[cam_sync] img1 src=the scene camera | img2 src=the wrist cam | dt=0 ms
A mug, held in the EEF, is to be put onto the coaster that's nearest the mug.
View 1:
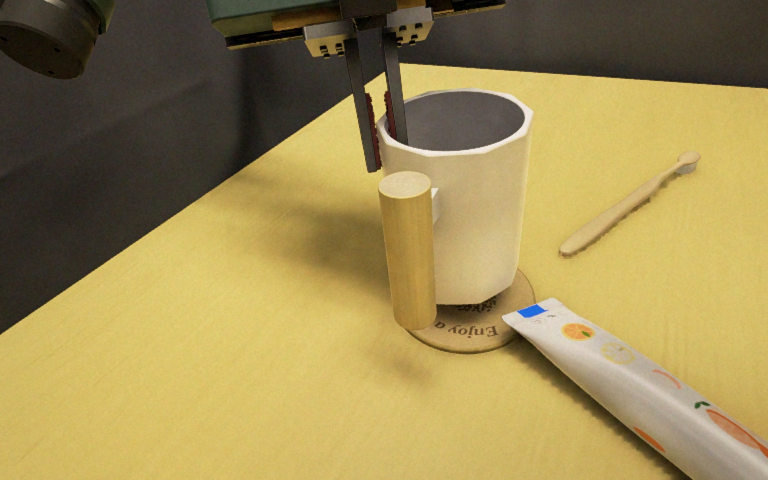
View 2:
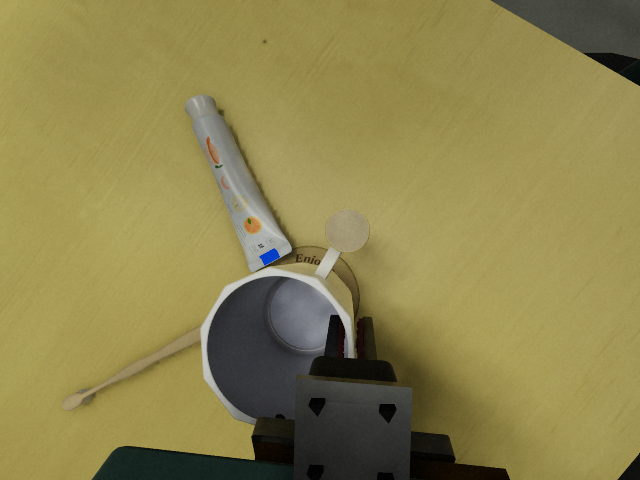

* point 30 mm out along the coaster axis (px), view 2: [302, 302]
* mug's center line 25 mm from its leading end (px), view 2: [301, 316]
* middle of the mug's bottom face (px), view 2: [306, 310]
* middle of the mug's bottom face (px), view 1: [455, 260]
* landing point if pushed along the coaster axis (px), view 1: [455, 285]
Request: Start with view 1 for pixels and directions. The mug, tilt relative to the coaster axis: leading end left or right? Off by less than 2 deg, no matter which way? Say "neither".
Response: neither
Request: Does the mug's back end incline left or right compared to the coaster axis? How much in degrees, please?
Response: 0.7 deg left
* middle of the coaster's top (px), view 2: [307, 296]
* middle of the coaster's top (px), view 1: [462, 292]
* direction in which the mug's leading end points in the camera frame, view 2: [0.11, 0.06, 0.99]
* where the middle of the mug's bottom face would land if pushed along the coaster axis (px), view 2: [310, 305]
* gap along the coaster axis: 24.5 mm
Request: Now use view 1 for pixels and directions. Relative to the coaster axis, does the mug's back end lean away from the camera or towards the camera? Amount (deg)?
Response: 1.0 deg towards
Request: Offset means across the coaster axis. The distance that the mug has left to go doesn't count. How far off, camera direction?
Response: 6.8 mm too far from the camera.
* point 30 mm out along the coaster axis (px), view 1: [462, 261]
